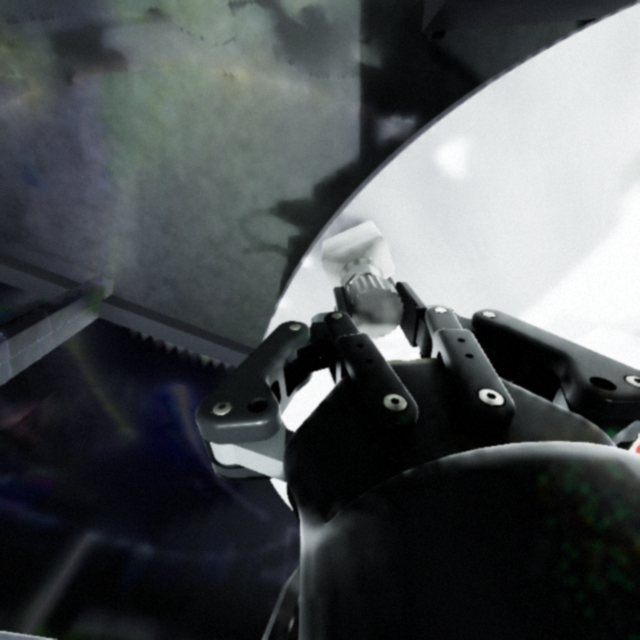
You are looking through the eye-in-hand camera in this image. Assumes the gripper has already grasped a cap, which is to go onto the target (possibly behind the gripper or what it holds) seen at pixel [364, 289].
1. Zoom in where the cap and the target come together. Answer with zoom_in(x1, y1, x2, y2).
zoom_in(310, 220, 420, 330)
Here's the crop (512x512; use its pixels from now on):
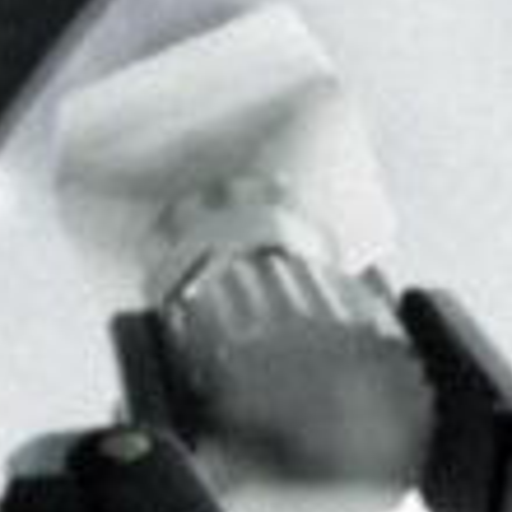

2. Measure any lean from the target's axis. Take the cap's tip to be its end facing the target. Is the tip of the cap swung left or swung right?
It's swung left.

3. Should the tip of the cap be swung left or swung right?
It should be swung right.

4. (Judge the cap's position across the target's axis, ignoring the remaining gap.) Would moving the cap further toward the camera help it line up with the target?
No
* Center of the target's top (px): [254, 322]
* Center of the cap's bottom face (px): [273, 374]
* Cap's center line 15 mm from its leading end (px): [297, 427]
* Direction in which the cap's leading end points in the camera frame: [-0.04, -0.48, 0.88]
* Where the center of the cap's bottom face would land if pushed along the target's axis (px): [249, 295]
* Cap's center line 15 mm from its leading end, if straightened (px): [288, 429]
